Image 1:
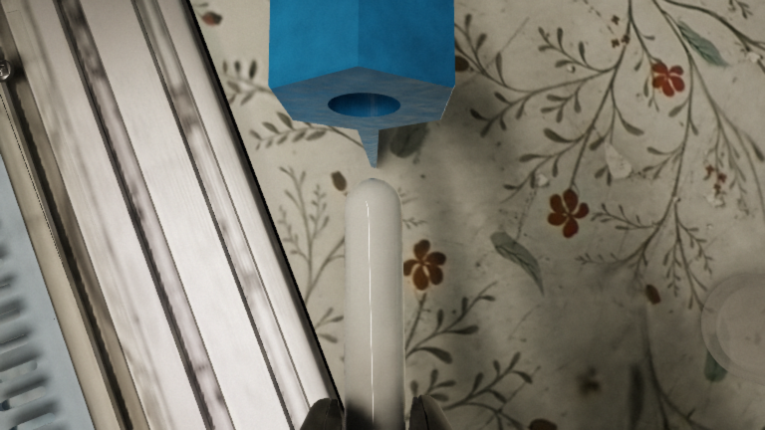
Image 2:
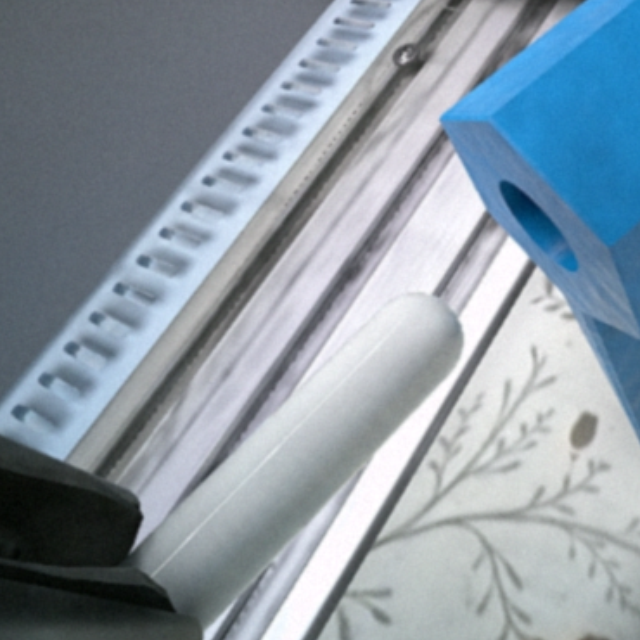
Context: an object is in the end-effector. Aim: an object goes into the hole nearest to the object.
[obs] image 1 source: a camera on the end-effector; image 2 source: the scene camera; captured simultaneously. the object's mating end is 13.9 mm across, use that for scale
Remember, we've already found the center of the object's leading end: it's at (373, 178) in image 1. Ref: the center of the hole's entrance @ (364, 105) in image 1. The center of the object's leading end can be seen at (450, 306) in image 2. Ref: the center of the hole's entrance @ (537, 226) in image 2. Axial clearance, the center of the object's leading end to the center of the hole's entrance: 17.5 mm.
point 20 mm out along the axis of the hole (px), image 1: (364, 189)
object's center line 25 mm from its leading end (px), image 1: (373, 286)
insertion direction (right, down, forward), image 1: [0.00, -1.00, 0.08]
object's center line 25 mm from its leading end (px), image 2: (320, 437)
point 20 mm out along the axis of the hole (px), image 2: (432, 315)
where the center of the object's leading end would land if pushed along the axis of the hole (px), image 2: (543, 226)
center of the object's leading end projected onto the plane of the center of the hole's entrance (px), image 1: (373, 103)

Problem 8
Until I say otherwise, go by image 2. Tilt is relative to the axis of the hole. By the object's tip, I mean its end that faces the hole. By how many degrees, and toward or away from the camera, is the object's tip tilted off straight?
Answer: 6 degrees, toward the camera.

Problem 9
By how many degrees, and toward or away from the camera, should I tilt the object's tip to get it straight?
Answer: 6 degrees, away from the camera.

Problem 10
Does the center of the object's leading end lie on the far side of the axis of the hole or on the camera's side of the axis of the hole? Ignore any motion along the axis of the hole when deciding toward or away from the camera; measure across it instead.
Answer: camera's side

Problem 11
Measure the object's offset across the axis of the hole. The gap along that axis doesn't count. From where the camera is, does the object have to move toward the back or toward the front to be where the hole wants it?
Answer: back
